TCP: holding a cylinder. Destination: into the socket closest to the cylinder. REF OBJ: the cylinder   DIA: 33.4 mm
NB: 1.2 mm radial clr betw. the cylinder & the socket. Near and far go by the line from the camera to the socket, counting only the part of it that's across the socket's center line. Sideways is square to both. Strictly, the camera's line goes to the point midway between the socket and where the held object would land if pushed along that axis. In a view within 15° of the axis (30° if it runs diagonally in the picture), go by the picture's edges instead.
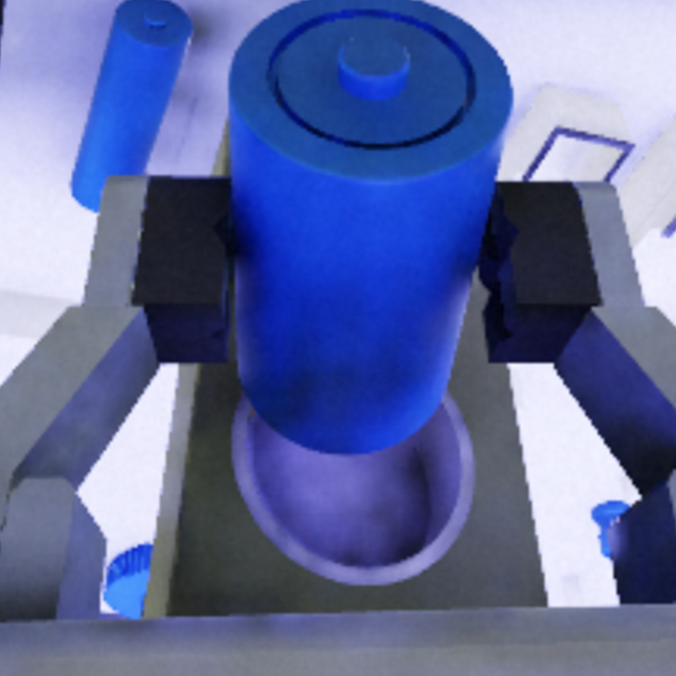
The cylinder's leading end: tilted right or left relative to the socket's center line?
right

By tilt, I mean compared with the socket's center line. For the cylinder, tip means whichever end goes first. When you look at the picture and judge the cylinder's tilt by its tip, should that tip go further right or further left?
The tip should go further left.

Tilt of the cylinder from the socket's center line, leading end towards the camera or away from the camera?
away

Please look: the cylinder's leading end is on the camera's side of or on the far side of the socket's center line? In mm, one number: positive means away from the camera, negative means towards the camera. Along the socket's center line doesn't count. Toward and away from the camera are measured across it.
5

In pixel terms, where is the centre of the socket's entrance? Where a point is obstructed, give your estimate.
[356, 444]

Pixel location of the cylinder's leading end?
[344, 353]

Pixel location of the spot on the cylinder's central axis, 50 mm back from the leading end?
[368, 122]

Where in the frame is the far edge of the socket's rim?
[400, 359]

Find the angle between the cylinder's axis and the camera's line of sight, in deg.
32 degrees

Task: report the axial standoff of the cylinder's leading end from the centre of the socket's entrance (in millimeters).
12 mm

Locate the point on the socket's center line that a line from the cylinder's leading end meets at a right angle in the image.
[378, 407]

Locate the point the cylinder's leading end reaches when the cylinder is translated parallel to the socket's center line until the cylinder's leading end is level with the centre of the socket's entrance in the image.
[325, 391]

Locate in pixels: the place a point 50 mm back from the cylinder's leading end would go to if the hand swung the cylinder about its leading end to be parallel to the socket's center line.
[456, 133]

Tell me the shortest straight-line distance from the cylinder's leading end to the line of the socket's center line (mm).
10 mm
